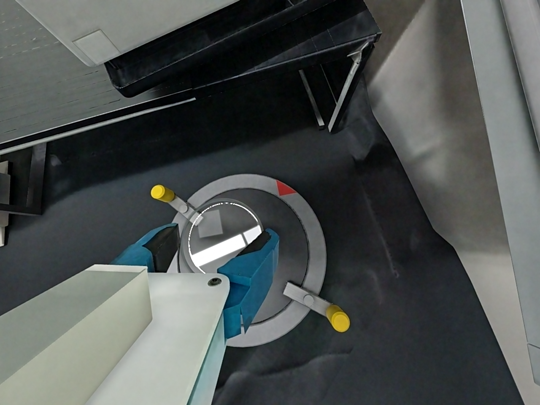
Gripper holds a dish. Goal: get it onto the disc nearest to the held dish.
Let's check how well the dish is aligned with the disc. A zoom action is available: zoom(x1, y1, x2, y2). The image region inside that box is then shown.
zoom(110, 125, 390, 405)
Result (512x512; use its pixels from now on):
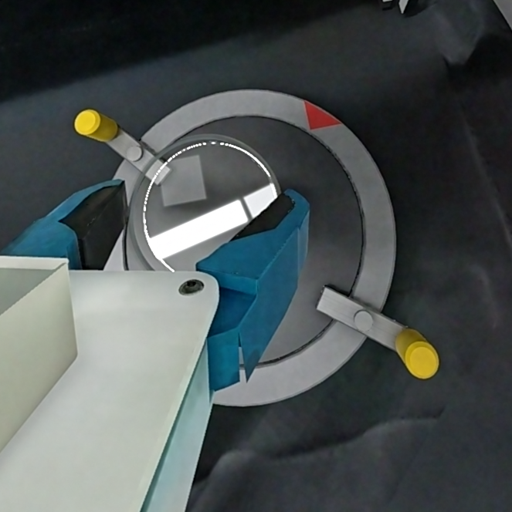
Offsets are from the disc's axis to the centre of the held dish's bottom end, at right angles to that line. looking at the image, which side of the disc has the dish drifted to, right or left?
left
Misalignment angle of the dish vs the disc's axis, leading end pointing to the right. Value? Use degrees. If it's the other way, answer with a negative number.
1
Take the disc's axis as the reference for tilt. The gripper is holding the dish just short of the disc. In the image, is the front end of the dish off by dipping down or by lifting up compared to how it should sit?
up
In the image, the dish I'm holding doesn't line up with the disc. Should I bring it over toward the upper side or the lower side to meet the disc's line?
lower
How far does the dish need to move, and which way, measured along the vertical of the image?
12.7 mm toward the bottom
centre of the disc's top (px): (242, 229)
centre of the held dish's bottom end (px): (210, 210)
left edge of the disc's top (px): (125, 229)
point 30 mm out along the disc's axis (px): (231, 231)
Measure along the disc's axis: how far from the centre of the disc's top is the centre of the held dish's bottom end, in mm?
Hard to tell from nearly end-on: about 17 to 41 mm. A look from the side would help.
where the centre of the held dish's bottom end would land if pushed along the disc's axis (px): (222, 211)
